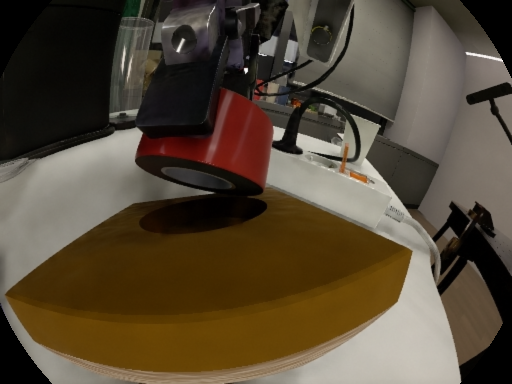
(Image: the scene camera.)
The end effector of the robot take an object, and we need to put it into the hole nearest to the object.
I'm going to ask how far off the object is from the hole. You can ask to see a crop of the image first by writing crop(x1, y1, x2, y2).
crop(90, 80, 310, 300)
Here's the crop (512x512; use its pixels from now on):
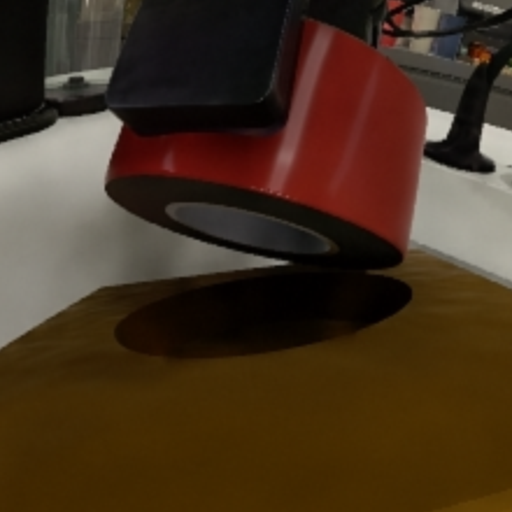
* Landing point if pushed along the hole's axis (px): (261, 307)
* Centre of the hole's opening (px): (261, 303)
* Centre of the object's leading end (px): (251, 232)
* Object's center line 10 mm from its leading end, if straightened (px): (244, 173)
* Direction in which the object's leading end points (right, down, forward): [-0.18, 0.97, -0.19]
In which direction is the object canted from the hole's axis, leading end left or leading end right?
Left
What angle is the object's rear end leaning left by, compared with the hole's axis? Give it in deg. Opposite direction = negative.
-20
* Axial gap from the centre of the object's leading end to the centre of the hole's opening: 12.9 mm
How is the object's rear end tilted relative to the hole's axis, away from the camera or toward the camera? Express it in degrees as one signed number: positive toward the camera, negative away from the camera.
-16
